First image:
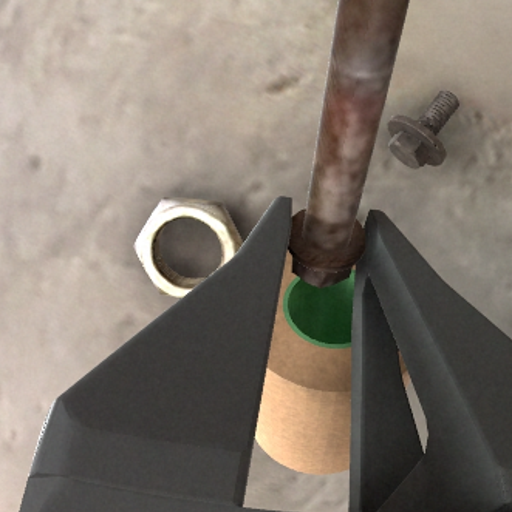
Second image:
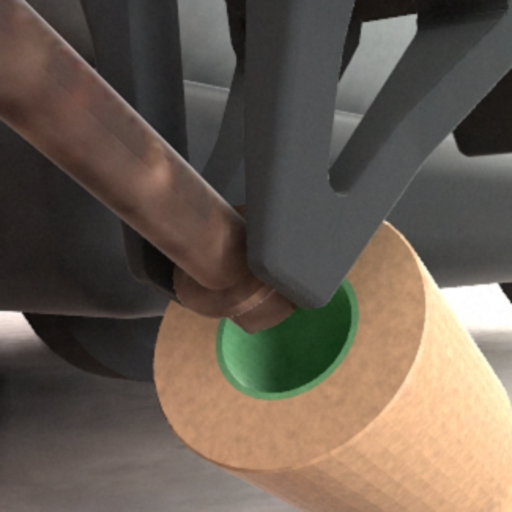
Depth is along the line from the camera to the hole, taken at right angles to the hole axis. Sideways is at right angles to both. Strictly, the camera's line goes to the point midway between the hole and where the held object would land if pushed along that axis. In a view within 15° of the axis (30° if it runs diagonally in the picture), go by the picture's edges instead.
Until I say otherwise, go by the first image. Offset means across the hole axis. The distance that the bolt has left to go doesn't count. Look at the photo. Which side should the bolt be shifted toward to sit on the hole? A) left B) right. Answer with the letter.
B
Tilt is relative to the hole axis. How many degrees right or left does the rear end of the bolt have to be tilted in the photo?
4° left.
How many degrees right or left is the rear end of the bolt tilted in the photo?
4° right.
